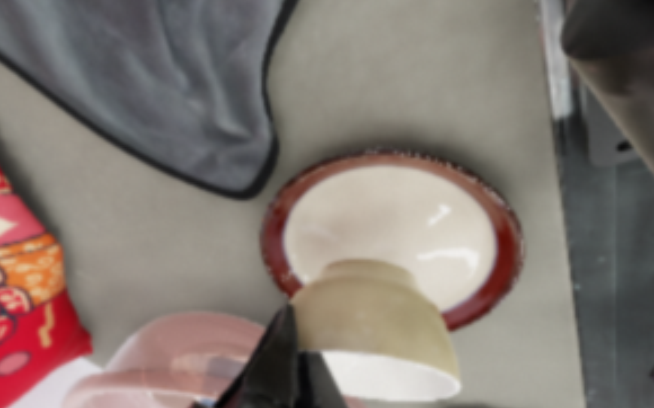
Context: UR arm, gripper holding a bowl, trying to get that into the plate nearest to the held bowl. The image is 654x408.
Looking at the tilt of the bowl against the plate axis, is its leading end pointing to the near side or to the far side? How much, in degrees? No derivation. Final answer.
near side, 15°

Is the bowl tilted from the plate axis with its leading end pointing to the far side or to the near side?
near side

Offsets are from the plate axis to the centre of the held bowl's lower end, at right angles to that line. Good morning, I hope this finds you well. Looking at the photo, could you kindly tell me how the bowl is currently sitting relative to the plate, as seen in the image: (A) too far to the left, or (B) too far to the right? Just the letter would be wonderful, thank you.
A

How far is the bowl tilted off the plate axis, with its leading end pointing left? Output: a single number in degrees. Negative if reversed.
2

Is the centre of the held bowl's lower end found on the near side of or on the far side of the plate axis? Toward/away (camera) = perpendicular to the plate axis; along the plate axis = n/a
near side

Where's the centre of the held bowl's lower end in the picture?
(367, 284)

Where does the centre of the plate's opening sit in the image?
(382, 269)

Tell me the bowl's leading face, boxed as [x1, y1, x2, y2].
[316, 258, 419, 304]

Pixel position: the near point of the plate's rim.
(398, 156)

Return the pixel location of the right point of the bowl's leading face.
(419, 289)

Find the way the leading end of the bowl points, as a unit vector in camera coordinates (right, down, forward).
[0.14, -0.88, 0.46]

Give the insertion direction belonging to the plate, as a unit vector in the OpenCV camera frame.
[0.18, -0.72, 0.67]

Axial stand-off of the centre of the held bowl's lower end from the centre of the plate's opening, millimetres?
Unclear from this far: roughly 23 to 53 mm. A closer look would help.

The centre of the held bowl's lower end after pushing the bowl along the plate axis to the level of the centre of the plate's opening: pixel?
(372, 246)
